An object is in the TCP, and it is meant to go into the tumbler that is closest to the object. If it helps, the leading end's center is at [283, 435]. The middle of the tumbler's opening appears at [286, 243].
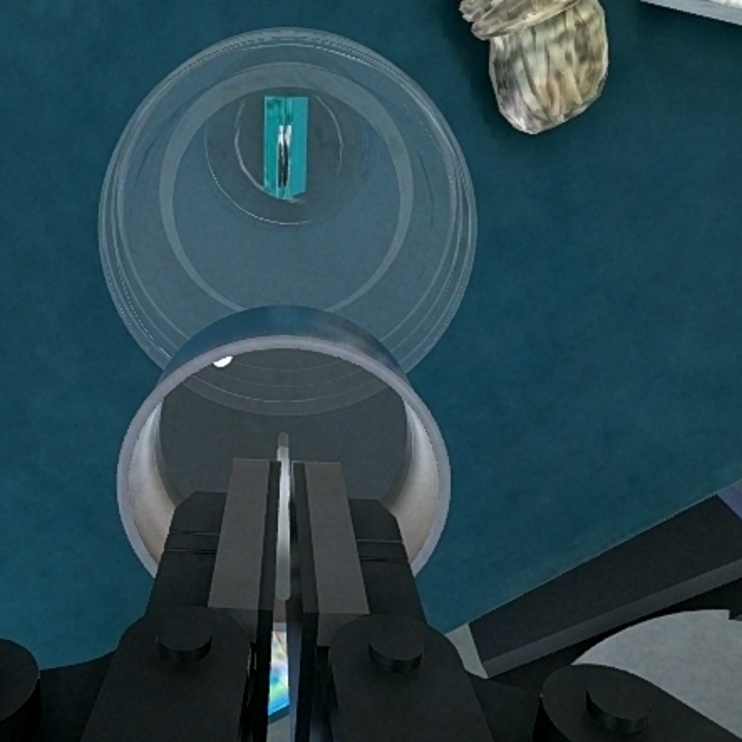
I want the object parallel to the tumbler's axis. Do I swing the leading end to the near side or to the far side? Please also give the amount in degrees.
0 deg

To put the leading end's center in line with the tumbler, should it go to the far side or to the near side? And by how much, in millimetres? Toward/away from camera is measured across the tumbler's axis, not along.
33.5 mm to the near side

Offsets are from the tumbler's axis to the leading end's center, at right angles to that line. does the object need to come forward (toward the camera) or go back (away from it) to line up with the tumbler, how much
forward, 33.5 mm

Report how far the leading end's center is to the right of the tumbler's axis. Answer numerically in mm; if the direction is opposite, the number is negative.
-0.8

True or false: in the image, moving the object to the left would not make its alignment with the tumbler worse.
False
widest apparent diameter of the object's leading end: 271 px
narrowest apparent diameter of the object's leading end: 246 px
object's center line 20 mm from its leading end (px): [283, 490]
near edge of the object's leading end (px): [282, 304]
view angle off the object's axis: 25 deg

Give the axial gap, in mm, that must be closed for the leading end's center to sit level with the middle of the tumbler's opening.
Can't tell exactly from nearly end-on: probably 0 to 7 mm. A look from the side would help.
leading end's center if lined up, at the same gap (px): [286, 245]
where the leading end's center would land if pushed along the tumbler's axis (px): [283, 432]
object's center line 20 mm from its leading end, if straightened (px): [283, 490]
